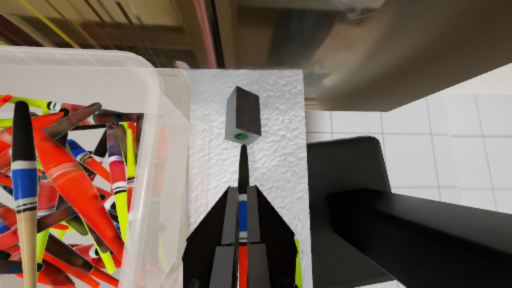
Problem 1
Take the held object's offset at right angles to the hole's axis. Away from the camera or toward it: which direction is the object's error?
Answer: Away from the camera.

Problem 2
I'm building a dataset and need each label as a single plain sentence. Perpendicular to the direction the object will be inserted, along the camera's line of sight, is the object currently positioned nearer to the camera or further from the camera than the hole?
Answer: It is positioned further from the camera.

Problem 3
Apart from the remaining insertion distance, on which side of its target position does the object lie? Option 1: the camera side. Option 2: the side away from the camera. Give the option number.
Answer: 2

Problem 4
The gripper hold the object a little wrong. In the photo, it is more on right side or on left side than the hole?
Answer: Right side

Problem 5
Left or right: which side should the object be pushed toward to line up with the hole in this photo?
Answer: left

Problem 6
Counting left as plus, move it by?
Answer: 2.1 mm
